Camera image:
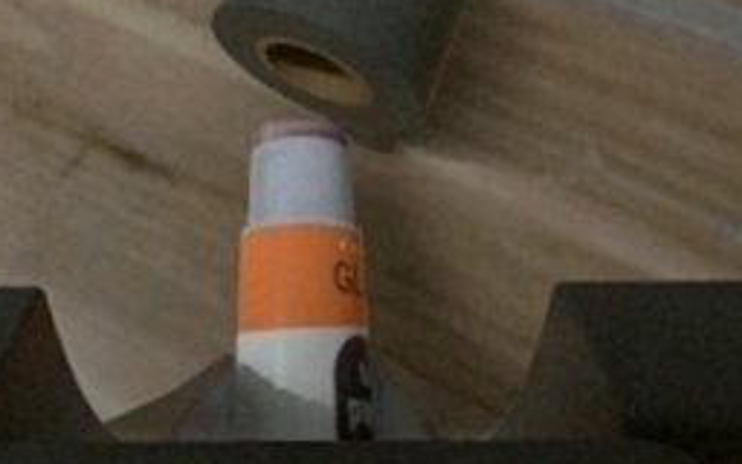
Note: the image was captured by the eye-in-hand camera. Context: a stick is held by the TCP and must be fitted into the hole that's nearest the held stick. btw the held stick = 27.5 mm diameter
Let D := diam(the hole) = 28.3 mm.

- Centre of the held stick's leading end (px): [299, 132]
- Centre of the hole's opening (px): [312, 73]
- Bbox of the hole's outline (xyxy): [264, 43, 362, 101]
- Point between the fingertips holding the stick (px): [297, 371]
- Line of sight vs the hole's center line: 70°
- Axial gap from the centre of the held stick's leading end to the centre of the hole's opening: 16 mm
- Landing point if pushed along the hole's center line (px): [325, 77]
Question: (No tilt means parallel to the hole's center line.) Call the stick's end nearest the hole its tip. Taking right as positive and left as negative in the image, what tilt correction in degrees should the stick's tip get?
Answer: 24°
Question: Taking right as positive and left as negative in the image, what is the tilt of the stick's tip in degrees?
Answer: -24°
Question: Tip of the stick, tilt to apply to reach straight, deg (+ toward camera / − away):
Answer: 10°
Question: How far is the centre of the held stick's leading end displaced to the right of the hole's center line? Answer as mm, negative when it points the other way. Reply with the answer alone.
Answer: 3
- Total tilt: 26°
